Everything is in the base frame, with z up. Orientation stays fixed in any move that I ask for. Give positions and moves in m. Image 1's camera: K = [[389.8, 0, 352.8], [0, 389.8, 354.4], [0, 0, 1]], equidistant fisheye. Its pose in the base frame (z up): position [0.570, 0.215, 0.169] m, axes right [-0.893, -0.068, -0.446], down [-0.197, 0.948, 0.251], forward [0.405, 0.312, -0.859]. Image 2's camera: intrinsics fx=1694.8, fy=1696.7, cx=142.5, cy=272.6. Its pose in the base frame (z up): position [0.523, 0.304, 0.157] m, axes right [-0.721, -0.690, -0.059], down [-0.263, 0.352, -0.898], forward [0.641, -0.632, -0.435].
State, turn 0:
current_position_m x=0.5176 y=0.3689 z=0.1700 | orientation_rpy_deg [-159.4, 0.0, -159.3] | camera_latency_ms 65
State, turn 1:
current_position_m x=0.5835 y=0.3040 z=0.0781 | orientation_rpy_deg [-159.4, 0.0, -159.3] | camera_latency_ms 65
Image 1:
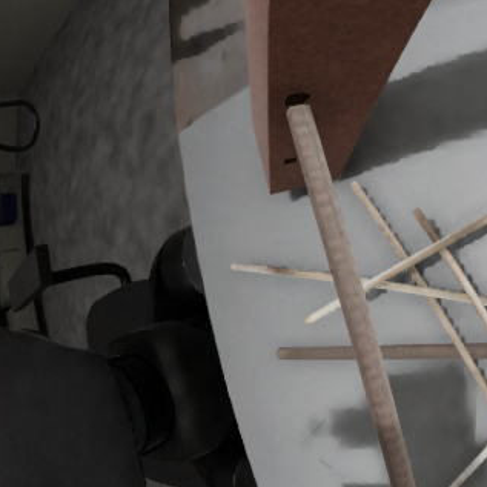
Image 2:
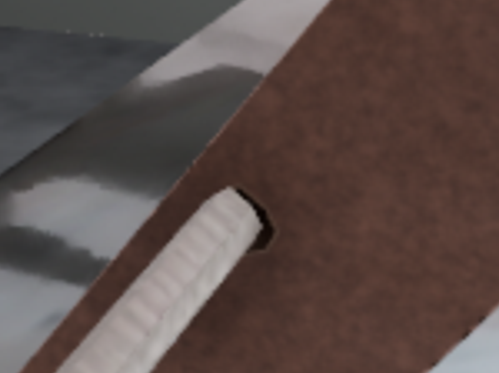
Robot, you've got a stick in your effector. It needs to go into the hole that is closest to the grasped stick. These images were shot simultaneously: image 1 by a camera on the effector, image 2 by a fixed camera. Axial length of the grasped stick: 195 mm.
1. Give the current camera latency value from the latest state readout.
65 ms
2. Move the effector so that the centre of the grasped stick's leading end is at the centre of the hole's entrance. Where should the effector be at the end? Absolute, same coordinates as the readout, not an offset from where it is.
x=0.5862 y=0.2995 z=0.0752
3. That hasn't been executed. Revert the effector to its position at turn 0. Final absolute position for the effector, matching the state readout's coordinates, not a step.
x=0.5176 y=0.3689 z=0.1700
